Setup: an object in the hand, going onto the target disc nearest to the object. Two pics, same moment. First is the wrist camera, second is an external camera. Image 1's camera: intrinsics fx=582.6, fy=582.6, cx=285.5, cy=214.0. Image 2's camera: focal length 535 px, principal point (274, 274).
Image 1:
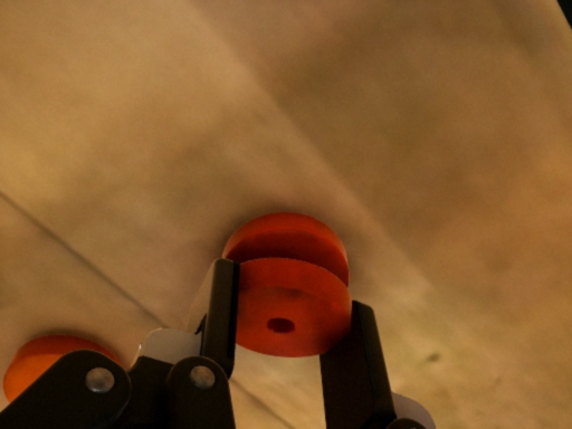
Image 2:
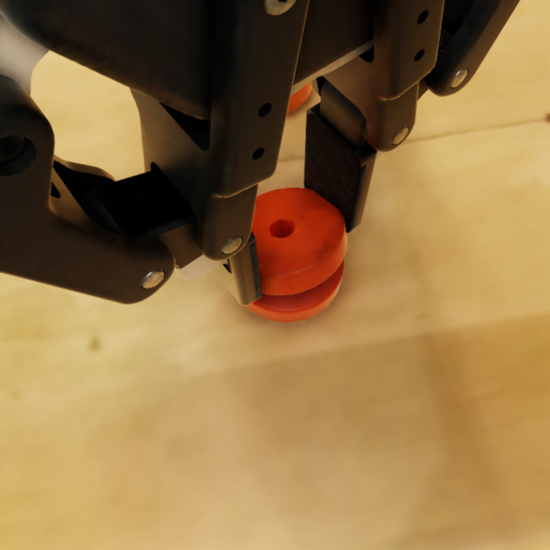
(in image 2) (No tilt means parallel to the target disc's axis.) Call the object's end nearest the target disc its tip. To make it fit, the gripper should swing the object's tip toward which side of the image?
Left

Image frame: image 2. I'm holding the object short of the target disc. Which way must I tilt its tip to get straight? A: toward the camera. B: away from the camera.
B

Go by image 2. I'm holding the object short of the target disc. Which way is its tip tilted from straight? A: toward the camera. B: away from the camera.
A

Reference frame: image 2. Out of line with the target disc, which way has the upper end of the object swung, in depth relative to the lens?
Away from the lens
